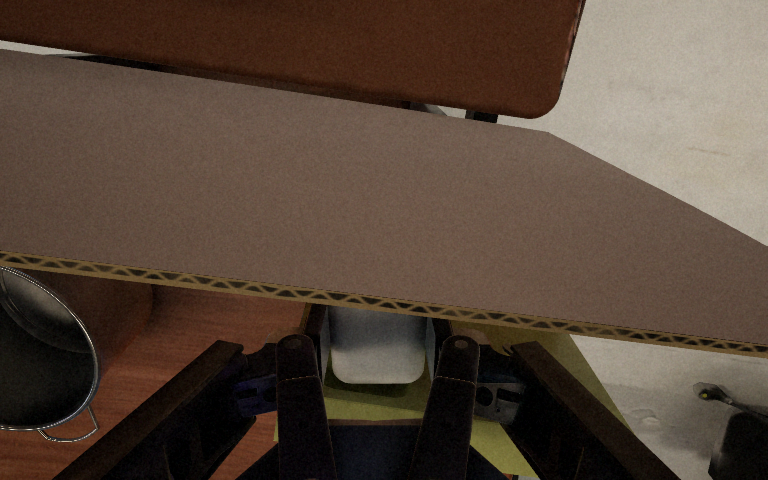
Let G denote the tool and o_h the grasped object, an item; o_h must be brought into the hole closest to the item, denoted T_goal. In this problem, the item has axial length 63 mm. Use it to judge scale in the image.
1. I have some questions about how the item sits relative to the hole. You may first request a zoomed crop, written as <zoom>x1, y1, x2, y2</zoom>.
<zoom>270, 240, 510, 480</zoom>
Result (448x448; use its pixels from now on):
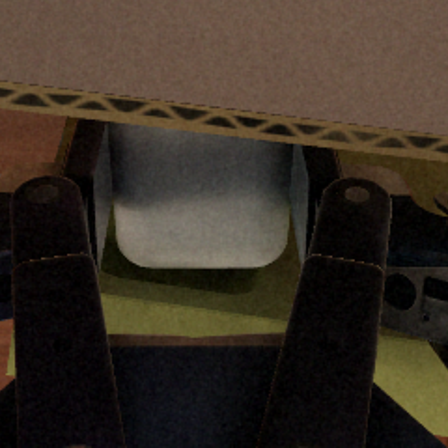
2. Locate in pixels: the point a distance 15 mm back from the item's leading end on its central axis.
(202, 182)
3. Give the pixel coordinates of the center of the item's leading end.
(202, 227)
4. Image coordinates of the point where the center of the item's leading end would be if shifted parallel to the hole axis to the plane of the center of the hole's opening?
(196, 254)
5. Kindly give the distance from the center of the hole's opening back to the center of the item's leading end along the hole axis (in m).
0.0078
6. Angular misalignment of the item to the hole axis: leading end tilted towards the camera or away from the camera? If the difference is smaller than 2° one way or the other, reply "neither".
Away
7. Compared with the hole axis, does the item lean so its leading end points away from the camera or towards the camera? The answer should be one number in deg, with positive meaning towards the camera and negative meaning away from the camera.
-14
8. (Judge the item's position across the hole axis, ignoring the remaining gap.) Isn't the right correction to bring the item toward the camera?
No
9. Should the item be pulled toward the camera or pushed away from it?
pushed
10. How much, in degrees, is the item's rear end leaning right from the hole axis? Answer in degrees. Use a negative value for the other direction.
-9
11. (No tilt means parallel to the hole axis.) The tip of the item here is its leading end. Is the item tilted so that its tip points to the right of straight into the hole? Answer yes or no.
yes
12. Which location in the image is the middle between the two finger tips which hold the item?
(202, 124)
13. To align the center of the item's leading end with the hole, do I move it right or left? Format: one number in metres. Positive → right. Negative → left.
-0.0048
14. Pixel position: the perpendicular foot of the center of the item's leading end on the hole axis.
(182, 219)
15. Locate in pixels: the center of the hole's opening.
(176, 246)
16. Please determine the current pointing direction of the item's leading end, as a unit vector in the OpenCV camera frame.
[0.00, 0.81, 0.58]
